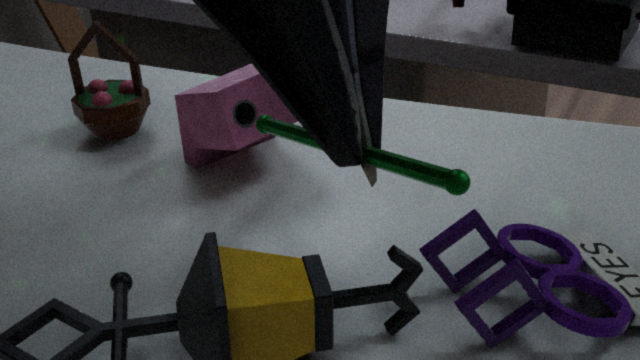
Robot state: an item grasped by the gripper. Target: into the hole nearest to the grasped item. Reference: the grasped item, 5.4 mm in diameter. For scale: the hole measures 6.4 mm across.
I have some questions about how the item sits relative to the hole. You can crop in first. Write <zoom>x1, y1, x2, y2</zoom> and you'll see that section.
<zoom>200, 70, 330, 200</zoom>
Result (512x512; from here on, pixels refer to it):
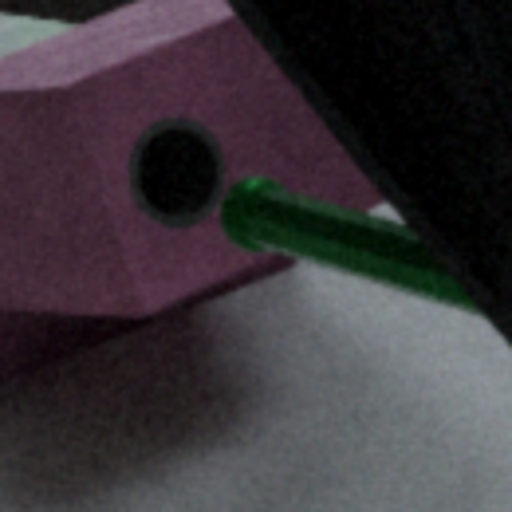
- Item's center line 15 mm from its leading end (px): [356, 243]
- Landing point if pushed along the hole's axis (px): [191, 208]

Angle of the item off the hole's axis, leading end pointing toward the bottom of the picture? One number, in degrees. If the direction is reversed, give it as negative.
-9

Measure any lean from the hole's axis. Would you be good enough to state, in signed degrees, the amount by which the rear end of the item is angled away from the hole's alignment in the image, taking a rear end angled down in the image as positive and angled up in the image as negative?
+9°
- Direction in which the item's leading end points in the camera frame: [-0.59, -0.22, 0.78]
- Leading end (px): [237, 208]

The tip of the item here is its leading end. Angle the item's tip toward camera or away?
away

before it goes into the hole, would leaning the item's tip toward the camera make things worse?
yes

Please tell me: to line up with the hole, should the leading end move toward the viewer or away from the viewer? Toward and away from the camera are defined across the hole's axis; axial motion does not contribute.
Toward
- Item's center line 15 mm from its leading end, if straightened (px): [349, 207]
